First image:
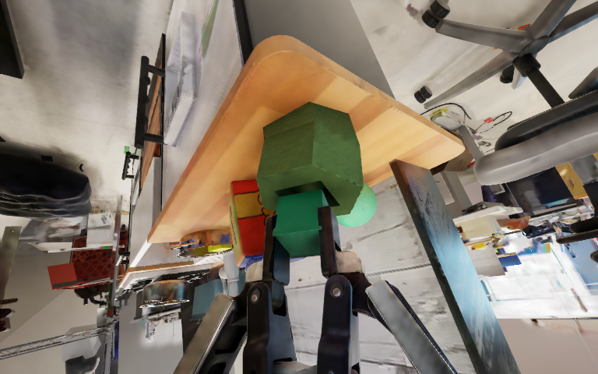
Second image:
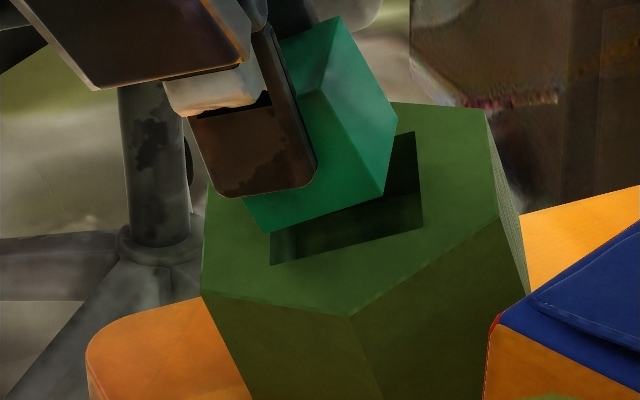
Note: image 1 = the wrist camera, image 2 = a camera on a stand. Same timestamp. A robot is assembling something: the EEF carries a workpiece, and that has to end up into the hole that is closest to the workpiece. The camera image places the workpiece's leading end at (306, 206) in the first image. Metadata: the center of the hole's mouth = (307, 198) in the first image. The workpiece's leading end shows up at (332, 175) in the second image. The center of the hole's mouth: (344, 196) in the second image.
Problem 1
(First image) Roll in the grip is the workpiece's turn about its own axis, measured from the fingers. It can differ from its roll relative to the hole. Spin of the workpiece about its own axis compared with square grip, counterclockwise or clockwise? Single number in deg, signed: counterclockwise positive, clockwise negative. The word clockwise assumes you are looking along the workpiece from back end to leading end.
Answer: -1
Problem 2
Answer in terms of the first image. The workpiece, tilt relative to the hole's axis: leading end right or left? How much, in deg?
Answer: 0°
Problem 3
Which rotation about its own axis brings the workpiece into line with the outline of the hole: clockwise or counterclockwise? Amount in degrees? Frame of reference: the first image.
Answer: 8° counterclockwise
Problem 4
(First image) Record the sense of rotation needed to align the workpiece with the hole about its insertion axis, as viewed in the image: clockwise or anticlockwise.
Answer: anticlockwise
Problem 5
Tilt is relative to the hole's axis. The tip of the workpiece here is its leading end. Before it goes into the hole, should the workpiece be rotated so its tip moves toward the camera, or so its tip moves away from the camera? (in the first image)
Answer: It should be rotated so its tip moves toward the camera.
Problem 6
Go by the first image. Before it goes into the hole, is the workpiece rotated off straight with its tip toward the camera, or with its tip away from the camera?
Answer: It's rotated with its tip away from the camera.
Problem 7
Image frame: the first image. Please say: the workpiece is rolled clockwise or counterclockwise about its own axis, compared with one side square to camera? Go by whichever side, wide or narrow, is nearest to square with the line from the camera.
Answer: counterclockwise
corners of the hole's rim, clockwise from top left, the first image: (273, 191), (320, 180), (340, 205), (297, 212)
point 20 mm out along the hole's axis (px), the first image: (306, 225)
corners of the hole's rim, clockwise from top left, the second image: (271, 168), (414, 130), (423, 227), (269, 266)
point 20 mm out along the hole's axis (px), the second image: (316, 127)
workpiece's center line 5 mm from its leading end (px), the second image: (322, 158)
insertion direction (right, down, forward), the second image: [0.31, 0.74, 0.60]
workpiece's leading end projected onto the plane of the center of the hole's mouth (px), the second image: (341, 197)
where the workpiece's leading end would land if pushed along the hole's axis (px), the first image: (307, 198)
